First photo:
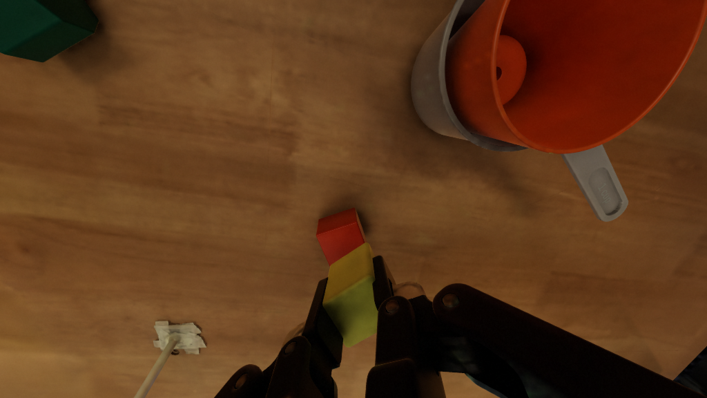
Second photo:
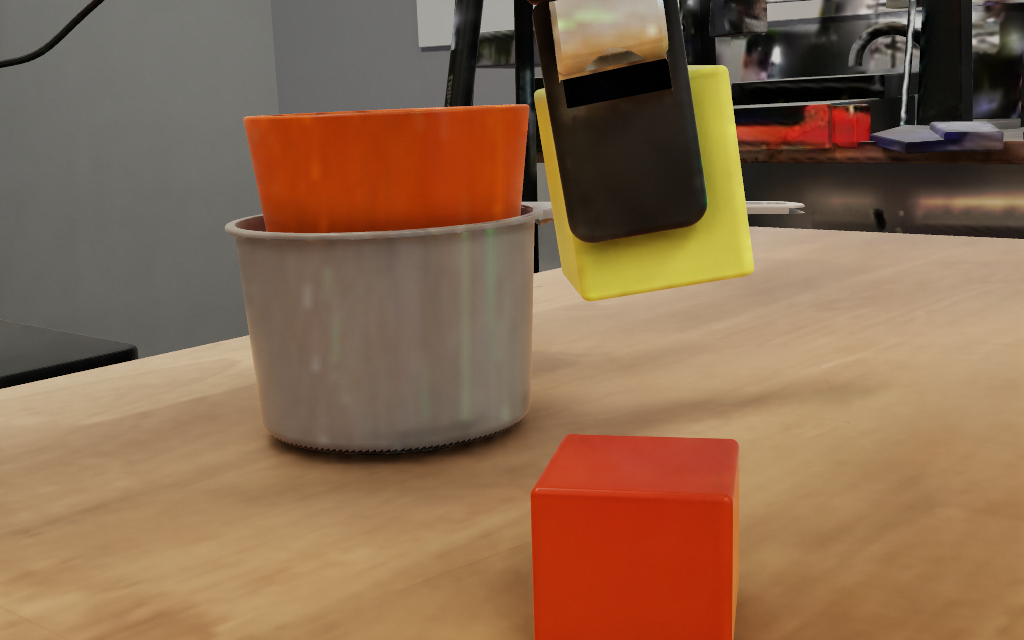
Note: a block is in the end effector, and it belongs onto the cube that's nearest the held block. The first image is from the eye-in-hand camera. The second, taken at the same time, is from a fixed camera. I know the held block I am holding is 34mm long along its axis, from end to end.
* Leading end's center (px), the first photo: (358, 271)
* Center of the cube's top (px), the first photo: (343, 246)
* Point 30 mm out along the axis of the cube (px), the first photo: (344, 272)
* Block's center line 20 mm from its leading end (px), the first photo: (358, 293)
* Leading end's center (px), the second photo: (652, 276)
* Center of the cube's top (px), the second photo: (639, 460)
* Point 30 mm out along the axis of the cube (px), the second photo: (636, 288)
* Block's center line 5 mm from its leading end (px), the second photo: (648, 248)
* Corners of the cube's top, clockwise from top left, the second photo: (562, 432), (738, 436), (732, 494), (528, 488)
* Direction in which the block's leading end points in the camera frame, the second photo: [0.16, 0.96, 0.21]
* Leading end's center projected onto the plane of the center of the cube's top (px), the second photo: (656, 447)
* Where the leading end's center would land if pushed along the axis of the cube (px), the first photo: (354, 245)
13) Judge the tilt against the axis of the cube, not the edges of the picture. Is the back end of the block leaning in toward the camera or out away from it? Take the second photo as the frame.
toward
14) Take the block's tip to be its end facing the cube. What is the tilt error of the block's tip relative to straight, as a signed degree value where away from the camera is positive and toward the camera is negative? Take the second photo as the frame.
+2.7°
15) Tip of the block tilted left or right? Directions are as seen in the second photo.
Right
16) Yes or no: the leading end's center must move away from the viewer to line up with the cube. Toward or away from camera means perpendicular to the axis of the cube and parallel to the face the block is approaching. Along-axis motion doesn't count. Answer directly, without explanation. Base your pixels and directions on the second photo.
No
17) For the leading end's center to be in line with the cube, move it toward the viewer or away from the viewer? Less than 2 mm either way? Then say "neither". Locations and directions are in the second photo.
Toward
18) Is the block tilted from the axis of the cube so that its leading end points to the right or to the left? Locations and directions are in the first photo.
Right
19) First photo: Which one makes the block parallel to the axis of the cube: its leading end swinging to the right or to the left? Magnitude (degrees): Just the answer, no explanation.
Left, 4.8°
